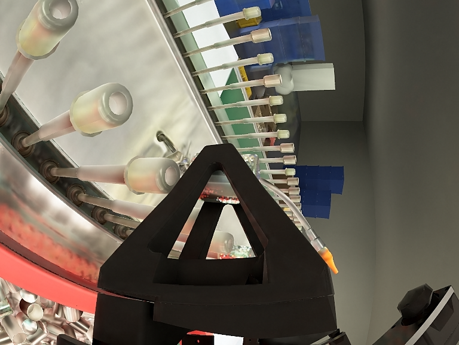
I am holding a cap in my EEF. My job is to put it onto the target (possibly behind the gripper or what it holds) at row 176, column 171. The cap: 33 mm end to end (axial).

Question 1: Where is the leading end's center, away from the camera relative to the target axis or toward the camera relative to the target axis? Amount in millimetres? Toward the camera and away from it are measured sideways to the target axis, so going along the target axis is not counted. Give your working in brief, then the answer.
Leading end at [197, 176], target at [171, 176]
Gap along the axis ≈ 13.3 mm
Pushed straight on, it lands at [177, 175]
Its miss has a component of 6.2 px away from the camera
Scale that way ≈ 1.13 px/mm
Offset = 6.2 / 1.13 = 5.5 mm
=> 5.5 mm away
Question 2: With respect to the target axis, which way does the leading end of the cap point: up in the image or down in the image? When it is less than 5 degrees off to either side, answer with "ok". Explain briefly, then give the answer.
Leading end at [197, 176]
30 mm back along its center line: [253, 179]
If it were straight, that would be at [250, 179]
The difference has a component of 0.1 px up in the image
At about 2.04 px/mm, that's 0.1 / 2.04 = 0.0 mm
Its rear end leans asin(0.0 / 30) = 0° that way
=> ok
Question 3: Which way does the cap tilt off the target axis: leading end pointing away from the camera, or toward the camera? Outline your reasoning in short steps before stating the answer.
Leading end at [197, 176]
30 mm back along its center line: [253, 179]
If it were straight, that would be at [250, 179]
The difference has a component of 4.7 px away from the camera
At about 0.67 px/mm, that's 4.7 / 0.67 = 7.0 mm
Its rear end leans asin(7.0 / 30) = 13° that way, so its leading end points toward the camera
=> toward
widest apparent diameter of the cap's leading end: 48 px
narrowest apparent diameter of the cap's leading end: 17 px
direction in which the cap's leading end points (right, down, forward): [-0.98, -0.04, 0.20]
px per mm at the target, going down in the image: 1.8
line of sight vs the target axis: 50 degrees
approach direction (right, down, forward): [-0.90, -0.03, 0.43]
